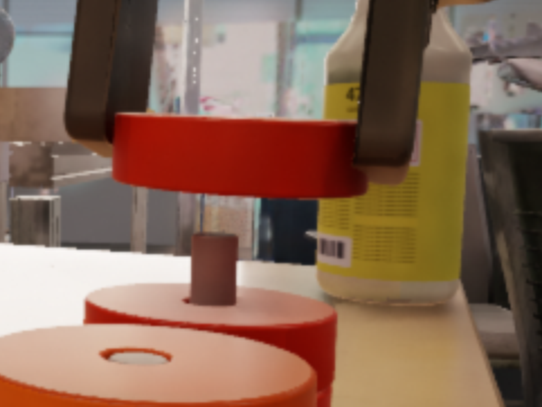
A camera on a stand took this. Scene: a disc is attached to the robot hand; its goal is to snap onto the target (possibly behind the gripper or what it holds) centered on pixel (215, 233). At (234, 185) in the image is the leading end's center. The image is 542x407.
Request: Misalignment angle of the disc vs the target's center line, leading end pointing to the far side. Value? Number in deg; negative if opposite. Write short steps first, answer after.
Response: If it were straight, the disc would be seen about 87° from end-on
It's seen about 85° from end-on
Its top leans 87 - 85 = 2° to the near side, so its leading end points to the far side
So: 2
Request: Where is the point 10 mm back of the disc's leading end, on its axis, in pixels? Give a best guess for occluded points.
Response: (239, 118)
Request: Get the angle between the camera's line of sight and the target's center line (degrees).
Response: 85 deg
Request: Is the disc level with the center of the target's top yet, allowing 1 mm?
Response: No
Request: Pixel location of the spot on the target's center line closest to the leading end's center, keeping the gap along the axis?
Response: (216, 185)
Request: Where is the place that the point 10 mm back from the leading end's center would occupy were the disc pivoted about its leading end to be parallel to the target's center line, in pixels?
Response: (237, 118)
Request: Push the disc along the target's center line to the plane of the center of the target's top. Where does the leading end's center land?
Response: (233, 233)
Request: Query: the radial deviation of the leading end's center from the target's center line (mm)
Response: 3.1 mm
